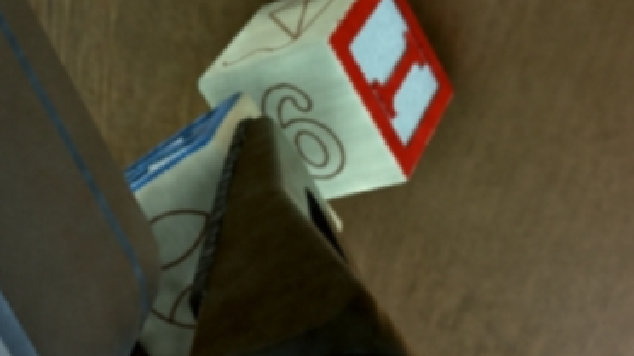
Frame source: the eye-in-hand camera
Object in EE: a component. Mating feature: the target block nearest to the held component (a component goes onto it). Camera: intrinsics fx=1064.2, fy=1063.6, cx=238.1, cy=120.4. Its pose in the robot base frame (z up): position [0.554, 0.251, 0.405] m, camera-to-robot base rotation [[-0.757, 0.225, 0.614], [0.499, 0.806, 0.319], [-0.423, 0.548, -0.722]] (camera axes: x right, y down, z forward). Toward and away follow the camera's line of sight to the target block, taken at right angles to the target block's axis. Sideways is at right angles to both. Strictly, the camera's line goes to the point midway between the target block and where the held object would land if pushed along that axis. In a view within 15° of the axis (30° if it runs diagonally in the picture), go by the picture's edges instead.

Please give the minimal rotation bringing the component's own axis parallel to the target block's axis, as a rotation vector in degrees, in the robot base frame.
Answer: [-10, 23, 0]

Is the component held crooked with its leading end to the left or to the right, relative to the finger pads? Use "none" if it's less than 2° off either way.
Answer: none

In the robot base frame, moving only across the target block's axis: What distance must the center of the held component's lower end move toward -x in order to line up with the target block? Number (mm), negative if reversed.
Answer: +13

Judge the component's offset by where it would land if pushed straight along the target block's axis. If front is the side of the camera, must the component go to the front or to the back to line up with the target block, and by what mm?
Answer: To the front, 13 mm.

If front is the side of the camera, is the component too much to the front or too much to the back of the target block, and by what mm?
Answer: Too much to the back, 13 mm.

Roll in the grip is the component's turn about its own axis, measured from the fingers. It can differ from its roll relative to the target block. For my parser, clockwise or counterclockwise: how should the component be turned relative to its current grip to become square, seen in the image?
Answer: clockwise

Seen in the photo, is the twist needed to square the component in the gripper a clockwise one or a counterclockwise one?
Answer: It's a clockwise twist.

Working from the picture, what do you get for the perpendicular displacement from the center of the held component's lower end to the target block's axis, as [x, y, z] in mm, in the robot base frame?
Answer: [-13.2, -3.9, 0.0]

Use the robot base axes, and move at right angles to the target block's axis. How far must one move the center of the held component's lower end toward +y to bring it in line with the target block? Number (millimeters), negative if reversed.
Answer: -4

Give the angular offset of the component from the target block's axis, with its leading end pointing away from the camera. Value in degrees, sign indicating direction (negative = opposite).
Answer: +25

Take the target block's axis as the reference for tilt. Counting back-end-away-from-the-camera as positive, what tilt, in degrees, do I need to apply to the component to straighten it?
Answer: 25 degrees

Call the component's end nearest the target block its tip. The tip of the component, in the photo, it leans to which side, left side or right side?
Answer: left

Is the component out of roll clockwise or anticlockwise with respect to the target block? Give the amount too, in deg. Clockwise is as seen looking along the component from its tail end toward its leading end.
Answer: anticlockwise, 10°

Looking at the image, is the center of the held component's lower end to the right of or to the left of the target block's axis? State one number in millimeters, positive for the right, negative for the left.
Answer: -3

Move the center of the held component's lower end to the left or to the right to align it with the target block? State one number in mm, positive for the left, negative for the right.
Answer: -3

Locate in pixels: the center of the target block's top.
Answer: (298, 133)

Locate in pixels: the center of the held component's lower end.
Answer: (227, 200)

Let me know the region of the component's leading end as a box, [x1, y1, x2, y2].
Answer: [111, 86, 345, 307]

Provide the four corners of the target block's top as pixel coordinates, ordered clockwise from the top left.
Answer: (192, 84), (326, 38), (409, 184), (273, 214)

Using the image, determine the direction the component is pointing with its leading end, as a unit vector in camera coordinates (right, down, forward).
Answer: [0.17, -0.28, 0.95]

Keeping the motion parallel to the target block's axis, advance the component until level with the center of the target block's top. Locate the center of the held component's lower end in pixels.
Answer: (252, 165)

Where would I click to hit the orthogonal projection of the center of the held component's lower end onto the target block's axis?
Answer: (274, 168)
